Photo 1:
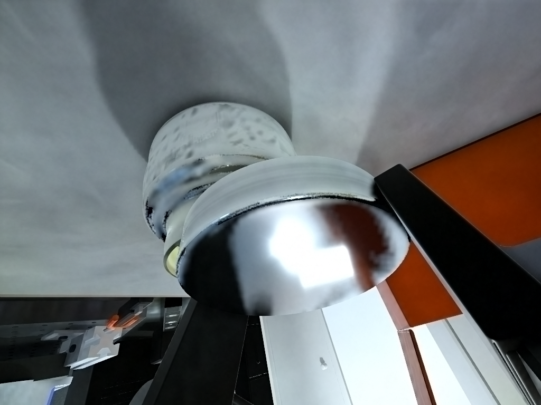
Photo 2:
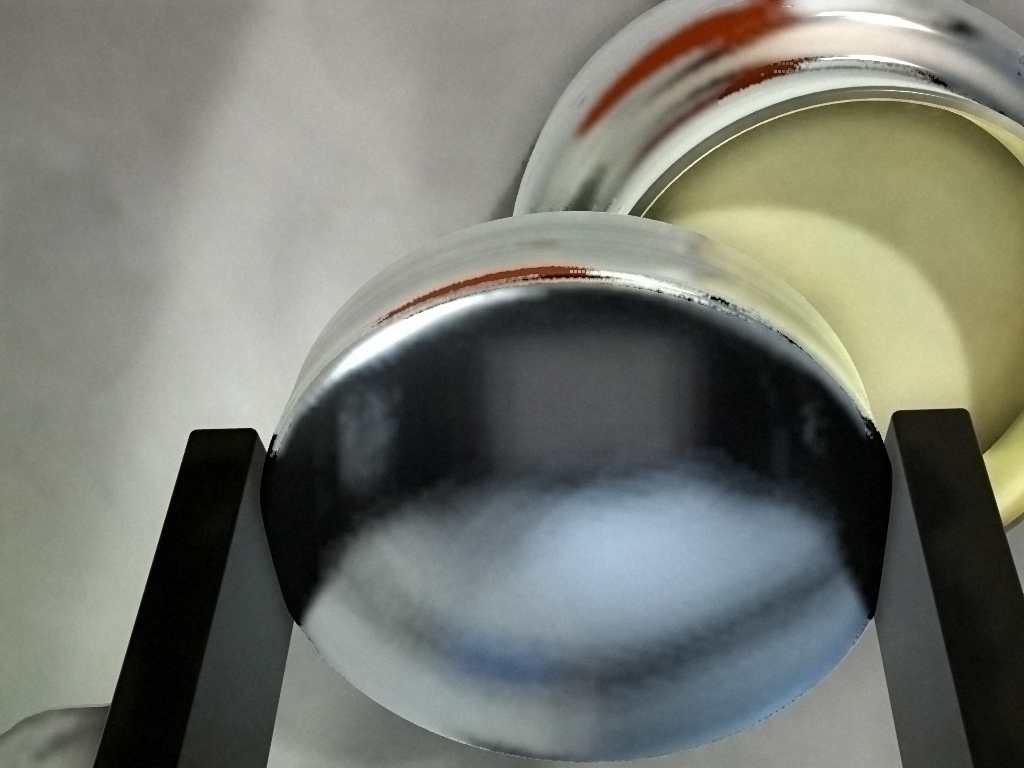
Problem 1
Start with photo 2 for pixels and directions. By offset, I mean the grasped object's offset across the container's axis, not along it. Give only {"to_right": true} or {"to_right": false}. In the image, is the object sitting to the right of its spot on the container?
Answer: {"to_right": false}
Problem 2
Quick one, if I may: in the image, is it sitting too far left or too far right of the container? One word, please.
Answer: left
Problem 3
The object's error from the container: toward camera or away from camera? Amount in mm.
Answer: Away from camera, 2.7 mm.
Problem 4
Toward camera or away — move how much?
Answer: 2.7 mm toward the camera.
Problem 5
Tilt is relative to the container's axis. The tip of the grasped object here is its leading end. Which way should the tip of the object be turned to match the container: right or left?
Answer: Left
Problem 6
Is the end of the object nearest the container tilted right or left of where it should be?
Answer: right
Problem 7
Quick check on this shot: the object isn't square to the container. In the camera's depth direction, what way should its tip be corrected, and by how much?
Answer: Away from the camera, 10.0°
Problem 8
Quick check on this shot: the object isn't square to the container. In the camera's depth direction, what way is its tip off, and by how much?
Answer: Toward the camera, 10.0°
